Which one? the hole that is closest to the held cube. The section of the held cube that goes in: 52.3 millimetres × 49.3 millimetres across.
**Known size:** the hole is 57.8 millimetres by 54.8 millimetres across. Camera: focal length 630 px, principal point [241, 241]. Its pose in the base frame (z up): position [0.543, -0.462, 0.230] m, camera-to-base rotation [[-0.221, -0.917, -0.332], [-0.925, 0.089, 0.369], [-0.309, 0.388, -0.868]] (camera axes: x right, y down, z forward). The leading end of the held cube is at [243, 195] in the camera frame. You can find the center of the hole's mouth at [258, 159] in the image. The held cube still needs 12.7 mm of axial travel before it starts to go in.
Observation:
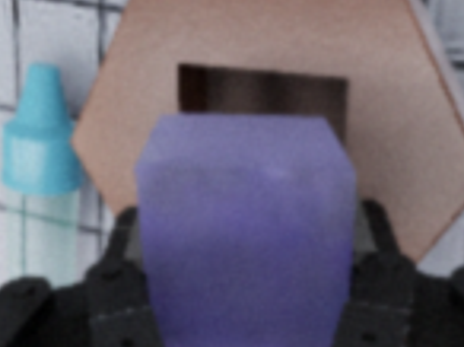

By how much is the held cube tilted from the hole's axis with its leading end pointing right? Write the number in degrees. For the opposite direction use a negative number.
-17
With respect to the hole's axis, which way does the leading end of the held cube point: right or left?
Left
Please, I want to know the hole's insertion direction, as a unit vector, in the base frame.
[0.00, 0.00, -1.00]
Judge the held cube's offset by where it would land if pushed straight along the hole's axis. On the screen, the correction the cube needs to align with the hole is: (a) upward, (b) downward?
(a) upward
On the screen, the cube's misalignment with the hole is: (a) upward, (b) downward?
(b) downward
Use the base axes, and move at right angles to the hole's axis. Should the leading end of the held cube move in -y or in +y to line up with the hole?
-y
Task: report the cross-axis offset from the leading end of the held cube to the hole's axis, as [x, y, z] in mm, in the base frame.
[7.5, -2.6, 0.0]
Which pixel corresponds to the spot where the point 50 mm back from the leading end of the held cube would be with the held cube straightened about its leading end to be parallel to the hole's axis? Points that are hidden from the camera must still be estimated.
[179, 263]
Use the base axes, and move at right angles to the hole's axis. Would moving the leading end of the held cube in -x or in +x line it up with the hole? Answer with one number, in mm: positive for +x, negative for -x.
7.5
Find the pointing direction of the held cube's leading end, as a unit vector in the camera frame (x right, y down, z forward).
[0.02, -0.41, 0.91]
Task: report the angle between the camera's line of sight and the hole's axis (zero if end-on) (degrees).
23°
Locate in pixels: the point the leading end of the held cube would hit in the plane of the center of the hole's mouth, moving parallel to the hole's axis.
[255, 182]
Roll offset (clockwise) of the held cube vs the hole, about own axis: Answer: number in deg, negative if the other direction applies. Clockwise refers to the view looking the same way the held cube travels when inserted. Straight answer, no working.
-1
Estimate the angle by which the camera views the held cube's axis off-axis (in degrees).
20°
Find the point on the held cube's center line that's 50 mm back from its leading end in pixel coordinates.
[240, 267]
